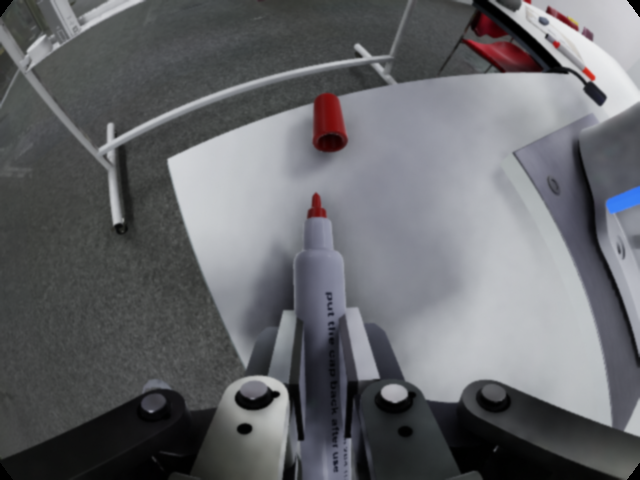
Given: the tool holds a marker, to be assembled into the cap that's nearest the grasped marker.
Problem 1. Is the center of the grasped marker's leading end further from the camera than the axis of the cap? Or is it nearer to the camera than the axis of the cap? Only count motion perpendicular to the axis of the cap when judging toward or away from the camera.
Nearer
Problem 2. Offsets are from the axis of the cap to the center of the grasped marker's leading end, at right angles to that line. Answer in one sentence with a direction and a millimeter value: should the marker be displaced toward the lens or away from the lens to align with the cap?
It should be displaced 6.7 mm away from the lens.
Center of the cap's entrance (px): (330, 142)
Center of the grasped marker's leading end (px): (315, 191)
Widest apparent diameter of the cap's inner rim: 26 px
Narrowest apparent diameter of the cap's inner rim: 16 px
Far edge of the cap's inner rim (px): (330, 150)
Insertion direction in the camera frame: [-0.04, -0.95, 0.30]
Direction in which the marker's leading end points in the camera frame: [-0.04, -0.95, 0.30]
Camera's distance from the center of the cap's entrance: 12.3 cm
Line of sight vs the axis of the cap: 52 degrees
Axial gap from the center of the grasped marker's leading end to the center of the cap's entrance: 28.3 mm
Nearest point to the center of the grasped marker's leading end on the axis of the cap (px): (334, 198)
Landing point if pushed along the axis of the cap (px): (313, 134)
